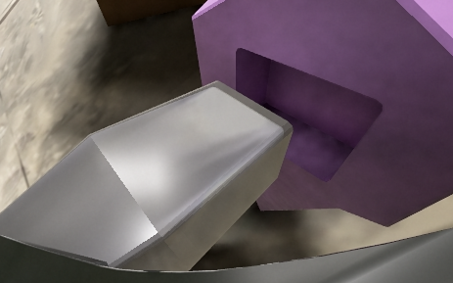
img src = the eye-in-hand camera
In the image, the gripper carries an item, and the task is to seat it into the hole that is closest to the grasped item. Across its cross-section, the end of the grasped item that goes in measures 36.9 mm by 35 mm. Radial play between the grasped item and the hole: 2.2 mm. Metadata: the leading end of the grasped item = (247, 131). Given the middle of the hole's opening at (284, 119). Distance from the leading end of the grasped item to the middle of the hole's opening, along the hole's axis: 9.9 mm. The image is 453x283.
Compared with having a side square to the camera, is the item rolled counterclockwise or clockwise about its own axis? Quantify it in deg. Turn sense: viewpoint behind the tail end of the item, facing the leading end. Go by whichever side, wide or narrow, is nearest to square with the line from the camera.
Counterclockwise, 31°
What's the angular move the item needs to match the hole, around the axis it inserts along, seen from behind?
2 degrees clockwise
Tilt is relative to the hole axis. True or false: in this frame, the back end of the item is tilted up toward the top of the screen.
True
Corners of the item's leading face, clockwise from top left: (214, 77), (296, 125), (277, 181), (218, 135)
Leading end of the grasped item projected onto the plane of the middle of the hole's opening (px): (274, 109)
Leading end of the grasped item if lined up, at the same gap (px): (256, 141)
